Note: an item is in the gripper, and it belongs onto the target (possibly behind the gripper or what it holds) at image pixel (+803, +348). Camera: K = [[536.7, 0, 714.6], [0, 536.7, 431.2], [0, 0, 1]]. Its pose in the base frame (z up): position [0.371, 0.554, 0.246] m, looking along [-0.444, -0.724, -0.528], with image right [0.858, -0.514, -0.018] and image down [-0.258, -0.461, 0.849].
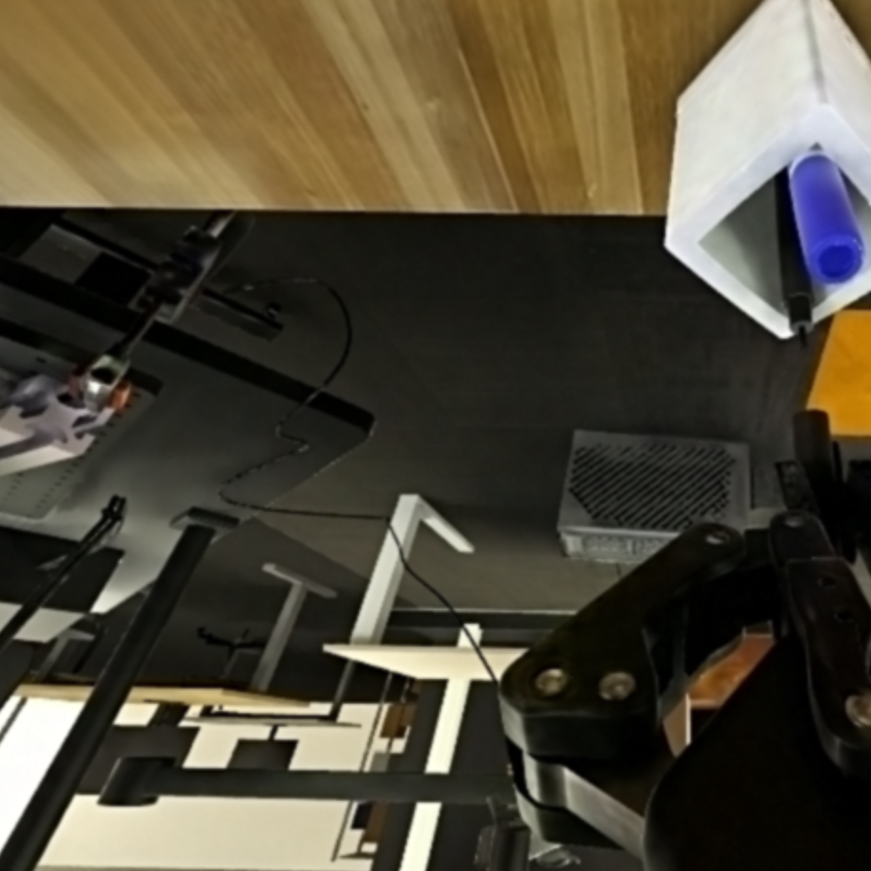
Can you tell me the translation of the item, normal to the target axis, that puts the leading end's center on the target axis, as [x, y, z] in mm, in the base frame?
[0.2, 0.1, 0.0]

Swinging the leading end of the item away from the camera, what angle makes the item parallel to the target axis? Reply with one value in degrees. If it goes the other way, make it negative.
+9

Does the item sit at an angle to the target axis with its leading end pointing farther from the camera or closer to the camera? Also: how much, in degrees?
closer, 9°

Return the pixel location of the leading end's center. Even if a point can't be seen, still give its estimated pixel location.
(809, 416)

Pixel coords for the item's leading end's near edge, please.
(809, 409)

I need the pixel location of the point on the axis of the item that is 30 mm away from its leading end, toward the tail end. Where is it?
(818, 503)

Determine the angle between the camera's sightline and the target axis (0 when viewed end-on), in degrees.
50°

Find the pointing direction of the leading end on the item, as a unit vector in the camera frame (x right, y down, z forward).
[-0.02, -0.92, 0.39]

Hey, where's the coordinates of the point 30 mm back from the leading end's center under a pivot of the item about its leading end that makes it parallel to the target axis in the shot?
(817, 498)

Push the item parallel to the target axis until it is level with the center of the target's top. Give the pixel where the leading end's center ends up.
(803, 348)
